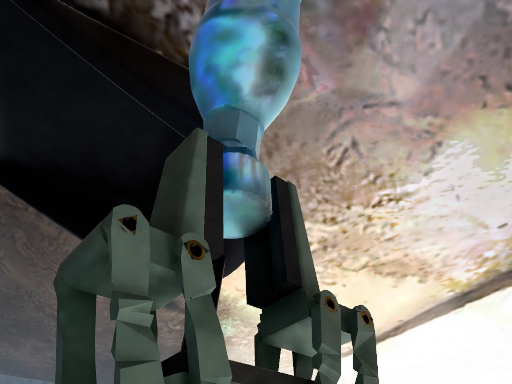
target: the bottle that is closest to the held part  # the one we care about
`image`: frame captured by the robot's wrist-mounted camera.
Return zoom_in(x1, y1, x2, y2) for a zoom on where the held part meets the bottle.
zoom_in(150, 100, 300, 250)
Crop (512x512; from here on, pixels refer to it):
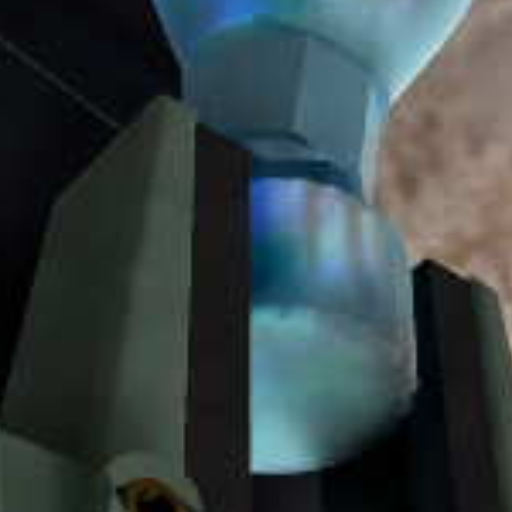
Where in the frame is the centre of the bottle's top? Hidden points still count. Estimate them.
(268, 196)
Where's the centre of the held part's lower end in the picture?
(277, 269)
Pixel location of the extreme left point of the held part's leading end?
(144, 259)
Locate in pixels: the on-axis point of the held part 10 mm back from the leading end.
(277, 334)
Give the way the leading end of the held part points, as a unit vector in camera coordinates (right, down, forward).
[-0.04, -0.76, 0.64]
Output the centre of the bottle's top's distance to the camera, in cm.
18.2 cm
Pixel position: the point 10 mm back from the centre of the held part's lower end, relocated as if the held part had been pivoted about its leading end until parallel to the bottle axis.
(266, 338)
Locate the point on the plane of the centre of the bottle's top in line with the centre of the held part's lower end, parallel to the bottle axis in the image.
(291, 187)
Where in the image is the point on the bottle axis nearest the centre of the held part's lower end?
(253, 278)
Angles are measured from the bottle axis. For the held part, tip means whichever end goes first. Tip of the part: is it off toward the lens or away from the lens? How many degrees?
Away from the lens, 7°
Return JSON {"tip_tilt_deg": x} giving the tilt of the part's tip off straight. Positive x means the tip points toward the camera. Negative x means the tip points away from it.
{"tip_tilt_deg": -7}
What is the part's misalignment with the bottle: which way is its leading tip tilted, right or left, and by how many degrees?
Left, 7 degrees
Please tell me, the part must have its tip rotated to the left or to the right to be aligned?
To the right.
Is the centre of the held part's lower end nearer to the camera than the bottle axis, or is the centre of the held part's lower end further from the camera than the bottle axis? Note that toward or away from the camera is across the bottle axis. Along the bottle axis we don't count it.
Nearer
